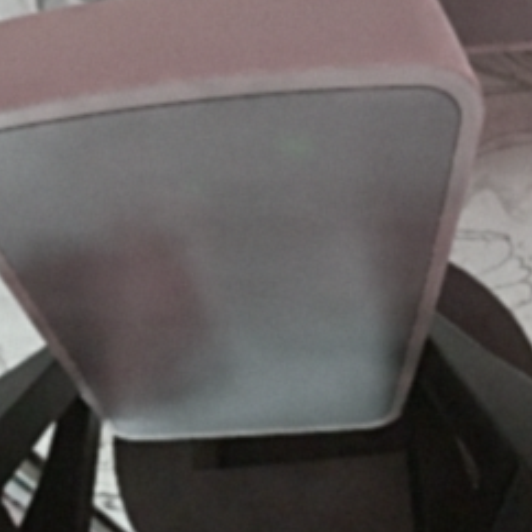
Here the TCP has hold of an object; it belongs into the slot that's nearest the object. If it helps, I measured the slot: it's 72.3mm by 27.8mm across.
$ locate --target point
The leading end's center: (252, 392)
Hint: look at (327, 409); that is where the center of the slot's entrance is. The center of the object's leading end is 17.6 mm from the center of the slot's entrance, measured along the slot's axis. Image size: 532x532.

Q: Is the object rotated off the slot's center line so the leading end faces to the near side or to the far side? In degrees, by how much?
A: Far side, 4°
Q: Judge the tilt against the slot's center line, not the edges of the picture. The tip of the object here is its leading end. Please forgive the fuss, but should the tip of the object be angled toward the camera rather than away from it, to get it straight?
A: Yes
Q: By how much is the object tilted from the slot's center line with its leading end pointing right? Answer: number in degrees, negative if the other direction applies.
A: -5
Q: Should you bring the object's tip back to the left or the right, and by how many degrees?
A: The right, 5°
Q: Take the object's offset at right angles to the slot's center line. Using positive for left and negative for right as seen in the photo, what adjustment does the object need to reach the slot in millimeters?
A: -16.8 mm
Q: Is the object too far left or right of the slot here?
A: left
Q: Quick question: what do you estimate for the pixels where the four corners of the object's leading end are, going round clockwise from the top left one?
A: (131, 360), (374, 345), (384, 427), (126, 441)
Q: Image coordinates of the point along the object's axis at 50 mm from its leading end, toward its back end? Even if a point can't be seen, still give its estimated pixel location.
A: (231, 270)
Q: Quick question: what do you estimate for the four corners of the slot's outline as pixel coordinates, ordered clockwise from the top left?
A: (193, 377), (455, 347), (473, 443), (191, 471)
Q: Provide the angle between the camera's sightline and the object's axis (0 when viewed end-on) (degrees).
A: 25°
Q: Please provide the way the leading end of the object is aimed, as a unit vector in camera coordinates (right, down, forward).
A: [0.17, 0.44, 0.88]
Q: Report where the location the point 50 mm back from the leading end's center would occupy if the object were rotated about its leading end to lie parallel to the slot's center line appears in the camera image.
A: (201, 262)
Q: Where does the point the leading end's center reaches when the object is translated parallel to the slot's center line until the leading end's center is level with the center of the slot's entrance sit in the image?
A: (264, 423)
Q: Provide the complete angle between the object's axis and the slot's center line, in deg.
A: 7°
